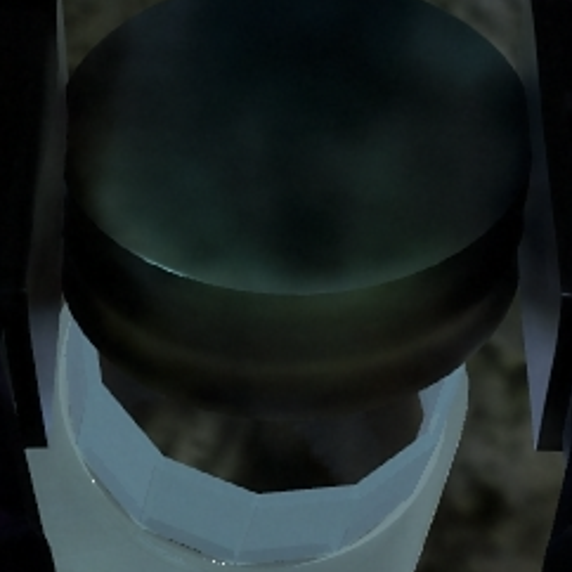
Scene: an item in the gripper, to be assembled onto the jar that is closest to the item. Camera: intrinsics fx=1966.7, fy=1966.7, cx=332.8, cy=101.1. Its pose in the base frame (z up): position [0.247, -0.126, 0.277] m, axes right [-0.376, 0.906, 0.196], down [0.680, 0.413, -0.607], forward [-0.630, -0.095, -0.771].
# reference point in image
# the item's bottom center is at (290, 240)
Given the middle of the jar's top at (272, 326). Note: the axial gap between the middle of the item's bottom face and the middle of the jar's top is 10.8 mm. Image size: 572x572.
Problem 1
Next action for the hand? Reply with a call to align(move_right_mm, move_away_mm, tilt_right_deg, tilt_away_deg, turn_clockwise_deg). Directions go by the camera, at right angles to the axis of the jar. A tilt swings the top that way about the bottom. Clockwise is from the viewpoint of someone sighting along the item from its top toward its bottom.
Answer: align(0.9, -2.9, 12, -9, 0)

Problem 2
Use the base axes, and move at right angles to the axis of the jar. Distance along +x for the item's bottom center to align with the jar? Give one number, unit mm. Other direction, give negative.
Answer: 2.7

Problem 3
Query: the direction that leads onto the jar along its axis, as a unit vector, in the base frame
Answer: [0.00, 0.00, -1.00]

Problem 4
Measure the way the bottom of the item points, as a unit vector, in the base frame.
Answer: [0.12, 0.23, -0.96]

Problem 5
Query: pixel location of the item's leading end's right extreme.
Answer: (525, 280)

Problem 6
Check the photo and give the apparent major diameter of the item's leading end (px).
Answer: 465 px

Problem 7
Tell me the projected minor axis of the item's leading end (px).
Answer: 330 px

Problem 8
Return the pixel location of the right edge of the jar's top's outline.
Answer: (460, 388)

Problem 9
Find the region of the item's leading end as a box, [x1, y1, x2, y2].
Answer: [57, 90, 521, 421]

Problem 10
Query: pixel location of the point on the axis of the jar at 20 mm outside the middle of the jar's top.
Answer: (310, 212)

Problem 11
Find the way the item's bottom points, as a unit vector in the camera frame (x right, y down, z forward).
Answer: [-0.02, 0.76, 0.64]

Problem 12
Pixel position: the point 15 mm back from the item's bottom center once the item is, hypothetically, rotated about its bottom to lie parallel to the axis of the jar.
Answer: (320, 148)

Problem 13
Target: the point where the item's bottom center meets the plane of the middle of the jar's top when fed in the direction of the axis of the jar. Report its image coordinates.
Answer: (271, 300)
